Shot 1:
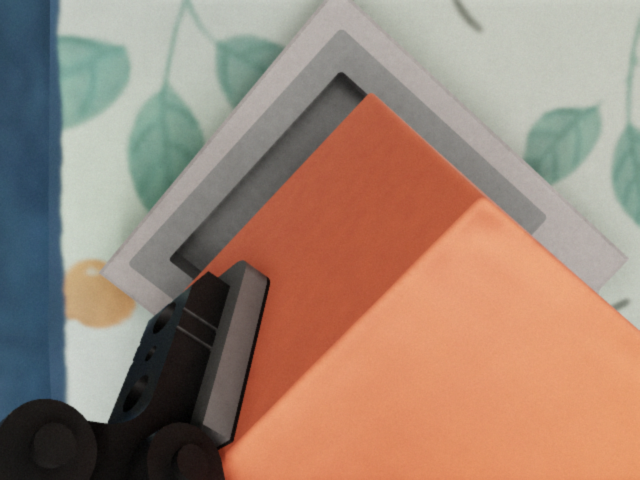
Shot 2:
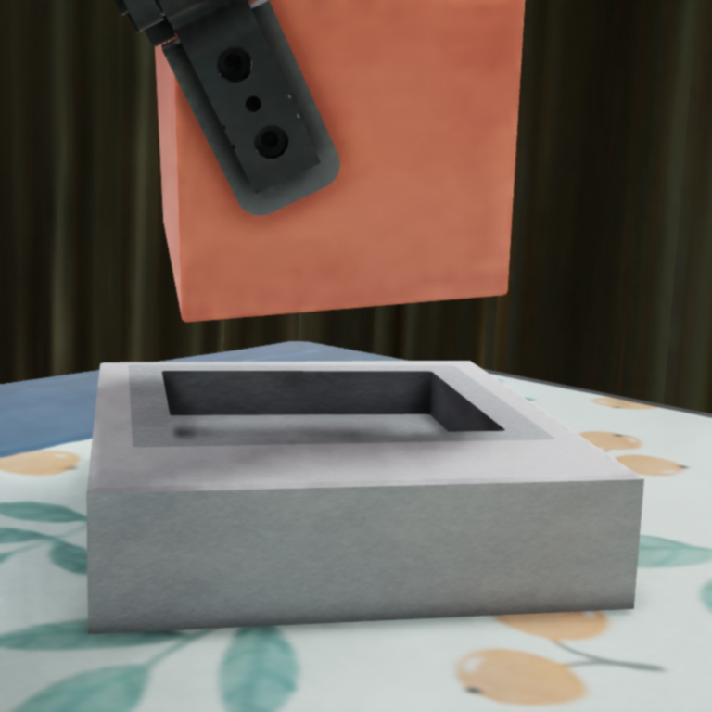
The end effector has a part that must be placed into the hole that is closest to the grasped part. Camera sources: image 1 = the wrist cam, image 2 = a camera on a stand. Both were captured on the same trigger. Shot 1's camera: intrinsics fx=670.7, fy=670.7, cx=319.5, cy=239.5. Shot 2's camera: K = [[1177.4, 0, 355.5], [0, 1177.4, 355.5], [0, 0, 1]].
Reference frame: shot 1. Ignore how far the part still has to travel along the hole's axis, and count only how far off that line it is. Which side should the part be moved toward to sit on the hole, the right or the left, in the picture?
left

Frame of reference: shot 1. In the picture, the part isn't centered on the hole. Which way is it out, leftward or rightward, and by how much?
Rightward, 2.2 mm

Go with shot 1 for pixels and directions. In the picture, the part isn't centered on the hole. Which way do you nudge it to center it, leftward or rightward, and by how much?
Leftward, 2.2 mm

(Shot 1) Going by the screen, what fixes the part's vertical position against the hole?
Bring it higher

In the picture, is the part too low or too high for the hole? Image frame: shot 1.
It's too low in the picture.

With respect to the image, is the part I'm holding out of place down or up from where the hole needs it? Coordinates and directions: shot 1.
down

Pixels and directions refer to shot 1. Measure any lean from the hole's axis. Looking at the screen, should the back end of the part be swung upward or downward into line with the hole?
upward

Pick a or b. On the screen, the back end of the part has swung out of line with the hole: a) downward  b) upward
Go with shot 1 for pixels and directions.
a

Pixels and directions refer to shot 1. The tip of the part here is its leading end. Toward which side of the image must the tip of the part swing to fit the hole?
Right

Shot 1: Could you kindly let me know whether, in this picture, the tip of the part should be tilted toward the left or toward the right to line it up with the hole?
The tip should be tilted toward the right.

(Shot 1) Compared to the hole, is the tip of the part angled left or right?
Left.
